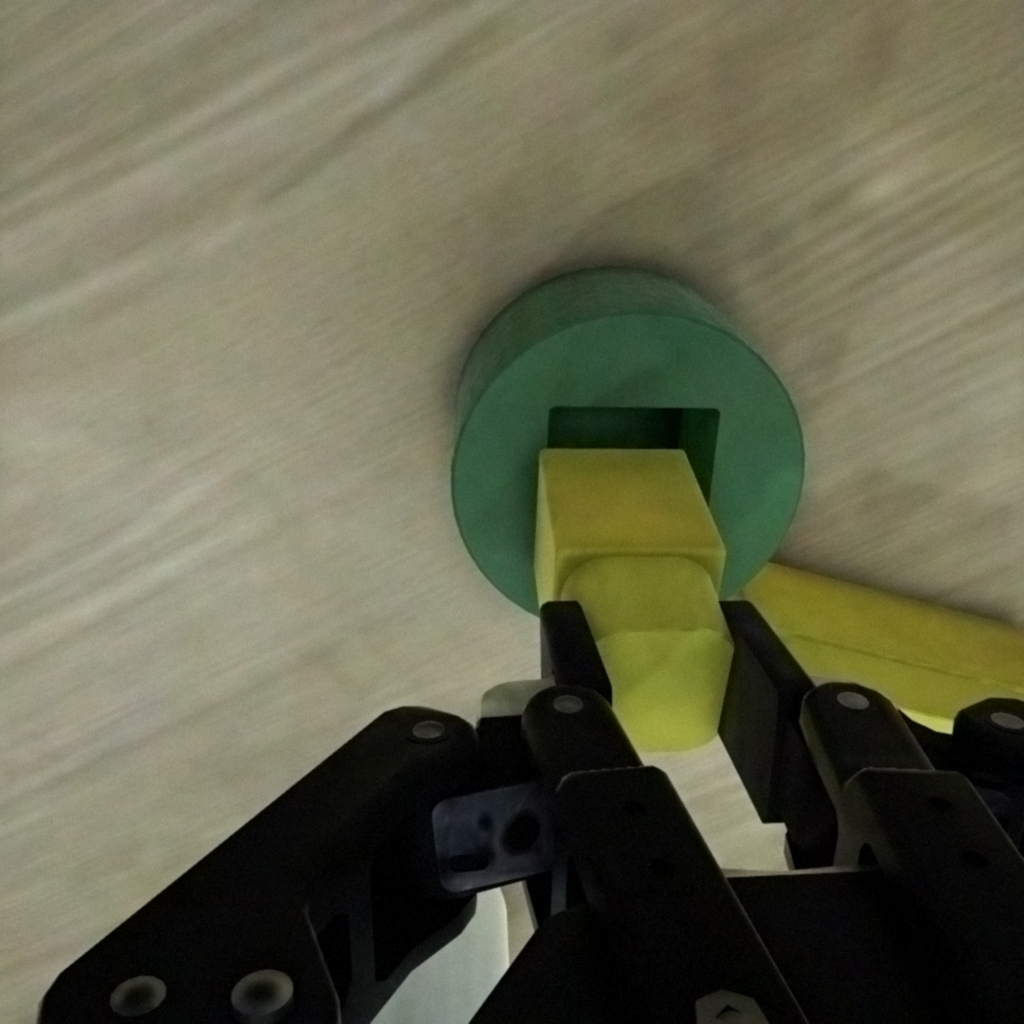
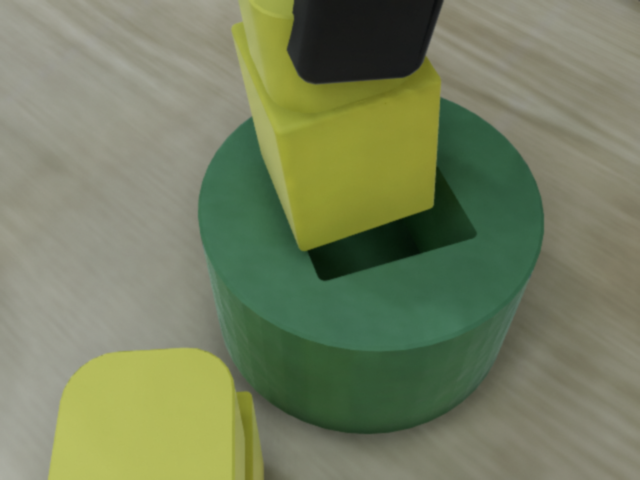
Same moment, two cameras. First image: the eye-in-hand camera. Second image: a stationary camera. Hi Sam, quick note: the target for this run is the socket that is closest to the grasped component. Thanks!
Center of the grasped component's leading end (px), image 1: (606, 510)
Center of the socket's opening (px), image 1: (628, 486)
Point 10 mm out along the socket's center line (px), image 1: (635, 505)
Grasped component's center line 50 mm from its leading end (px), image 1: (644, 660)
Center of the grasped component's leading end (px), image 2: (344, 178)
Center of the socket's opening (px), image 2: (370, 196)
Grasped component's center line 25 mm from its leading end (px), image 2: (336, 100)
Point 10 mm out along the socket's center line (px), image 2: (372, 166)
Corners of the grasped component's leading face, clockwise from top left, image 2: (260, 151), (382, 111), (435, 207), (301, 253)
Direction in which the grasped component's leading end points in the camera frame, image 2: [0.09, 0.55, 0.83]
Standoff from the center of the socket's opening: 3 mm
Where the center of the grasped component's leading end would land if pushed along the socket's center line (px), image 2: (343, 186)
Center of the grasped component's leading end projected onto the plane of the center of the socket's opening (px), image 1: (605, 504)
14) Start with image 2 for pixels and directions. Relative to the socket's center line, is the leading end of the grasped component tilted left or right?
Right
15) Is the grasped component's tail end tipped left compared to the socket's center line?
Yes
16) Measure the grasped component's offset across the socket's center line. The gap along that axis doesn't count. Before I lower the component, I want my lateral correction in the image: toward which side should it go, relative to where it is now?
The right.
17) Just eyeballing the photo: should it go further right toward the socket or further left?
It should go further right.
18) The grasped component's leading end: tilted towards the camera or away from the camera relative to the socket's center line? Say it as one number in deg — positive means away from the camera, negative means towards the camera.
3
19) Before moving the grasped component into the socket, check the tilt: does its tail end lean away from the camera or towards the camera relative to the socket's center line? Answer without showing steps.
Towards
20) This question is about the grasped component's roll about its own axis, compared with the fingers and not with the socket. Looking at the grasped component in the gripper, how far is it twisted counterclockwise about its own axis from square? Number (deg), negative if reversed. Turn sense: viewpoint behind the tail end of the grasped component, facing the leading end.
0
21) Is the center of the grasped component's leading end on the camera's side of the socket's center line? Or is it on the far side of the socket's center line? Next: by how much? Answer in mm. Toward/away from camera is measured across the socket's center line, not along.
Far side, 3 mm
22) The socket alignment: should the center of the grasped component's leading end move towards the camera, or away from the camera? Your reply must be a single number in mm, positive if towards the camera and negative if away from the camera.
3
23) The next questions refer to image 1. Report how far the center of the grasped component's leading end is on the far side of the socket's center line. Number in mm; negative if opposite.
3
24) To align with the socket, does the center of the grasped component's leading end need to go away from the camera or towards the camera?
Towards
